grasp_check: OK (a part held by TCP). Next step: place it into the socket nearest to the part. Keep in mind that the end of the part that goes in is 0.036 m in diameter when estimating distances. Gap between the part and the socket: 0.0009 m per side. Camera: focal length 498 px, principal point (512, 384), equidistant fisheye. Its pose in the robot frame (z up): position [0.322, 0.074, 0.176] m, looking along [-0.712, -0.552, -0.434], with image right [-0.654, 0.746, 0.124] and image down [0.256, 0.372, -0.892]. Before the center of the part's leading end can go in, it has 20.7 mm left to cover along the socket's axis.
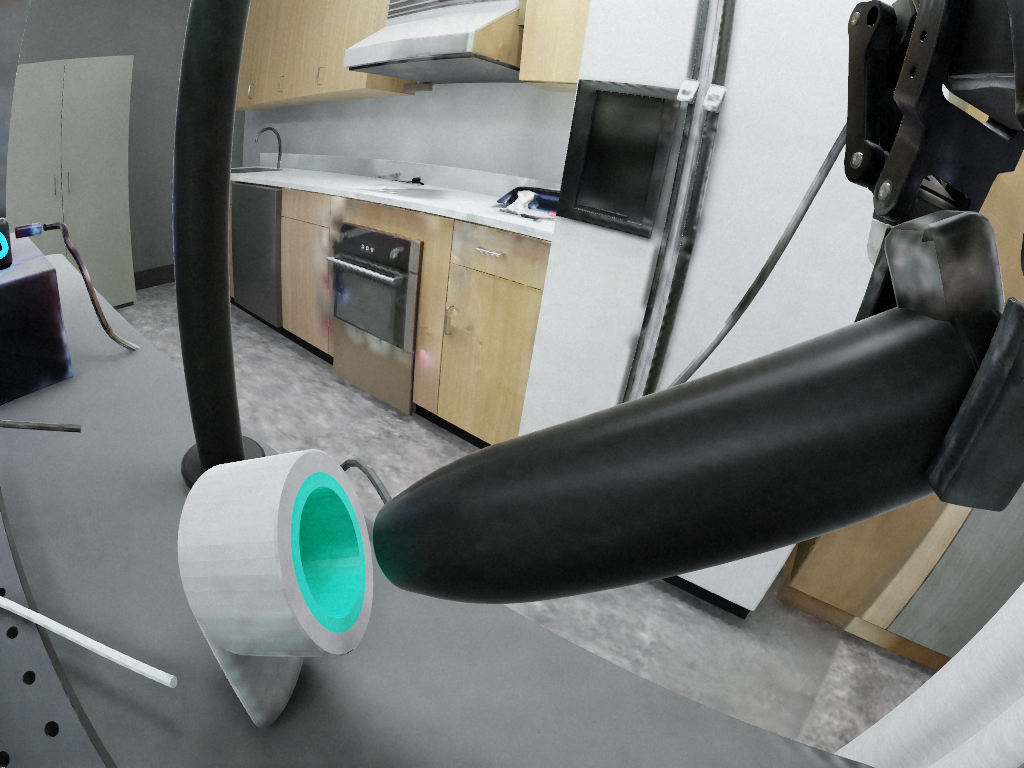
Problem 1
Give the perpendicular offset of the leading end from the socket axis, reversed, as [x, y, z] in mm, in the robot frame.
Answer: [-0.3, -0.3, 0.0]
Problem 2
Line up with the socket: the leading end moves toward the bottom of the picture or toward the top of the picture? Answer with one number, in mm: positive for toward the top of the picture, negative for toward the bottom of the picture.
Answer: 0.3
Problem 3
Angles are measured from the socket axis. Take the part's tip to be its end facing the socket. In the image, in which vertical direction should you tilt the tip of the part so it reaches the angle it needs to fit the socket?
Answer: Up
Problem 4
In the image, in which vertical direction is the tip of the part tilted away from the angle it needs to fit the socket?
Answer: Down
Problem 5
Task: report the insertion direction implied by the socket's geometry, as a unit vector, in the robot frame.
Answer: [0.65, -0.69, -0.31]
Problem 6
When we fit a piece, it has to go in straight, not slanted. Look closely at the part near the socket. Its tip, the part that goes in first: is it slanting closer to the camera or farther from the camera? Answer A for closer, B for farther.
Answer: B
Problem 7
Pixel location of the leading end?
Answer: (400, 545)
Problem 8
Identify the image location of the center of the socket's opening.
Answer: (333, 552)
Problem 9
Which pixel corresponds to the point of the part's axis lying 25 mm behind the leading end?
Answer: (478, 530)
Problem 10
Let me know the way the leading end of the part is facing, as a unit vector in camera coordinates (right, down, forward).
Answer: [-0.88, 0.31, 0.37]
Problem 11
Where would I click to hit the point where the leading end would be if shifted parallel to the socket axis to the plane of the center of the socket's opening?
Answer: (332, 553)
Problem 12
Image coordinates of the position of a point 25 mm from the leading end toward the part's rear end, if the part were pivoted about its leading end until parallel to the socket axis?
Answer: (490, 532)
